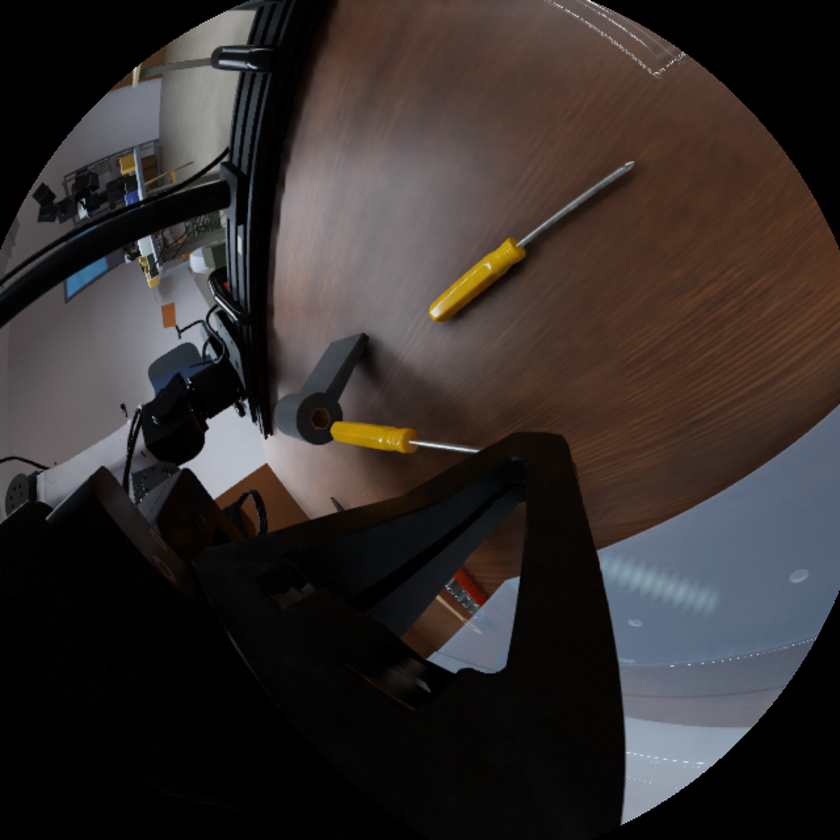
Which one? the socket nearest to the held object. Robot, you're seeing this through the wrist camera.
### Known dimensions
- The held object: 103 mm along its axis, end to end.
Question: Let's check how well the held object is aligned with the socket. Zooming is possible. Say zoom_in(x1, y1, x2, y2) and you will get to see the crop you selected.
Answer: zoom_in(260, 340, 400, 480)
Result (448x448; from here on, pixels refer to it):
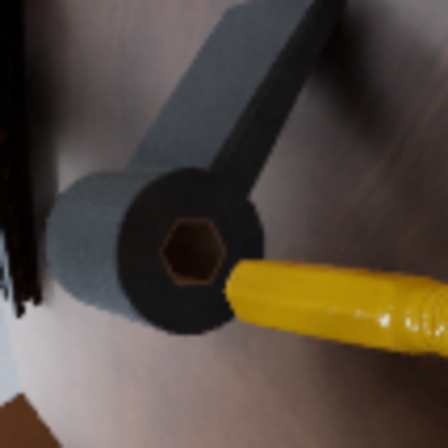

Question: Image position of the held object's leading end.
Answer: (248,289)

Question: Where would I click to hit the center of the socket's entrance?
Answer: (193,252)

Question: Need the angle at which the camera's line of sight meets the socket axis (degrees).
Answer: 24.5

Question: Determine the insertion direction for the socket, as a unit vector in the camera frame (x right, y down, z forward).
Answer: [-0.67, -0.06, 0.74]

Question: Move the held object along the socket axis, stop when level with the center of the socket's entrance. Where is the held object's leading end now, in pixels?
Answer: (178,275)

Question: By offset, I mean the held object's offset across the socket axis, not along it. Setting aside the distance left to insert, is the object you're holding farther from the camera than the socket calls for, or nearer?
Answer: Nearer

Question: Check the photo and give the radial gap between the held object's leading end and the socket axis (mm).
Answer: 4.9
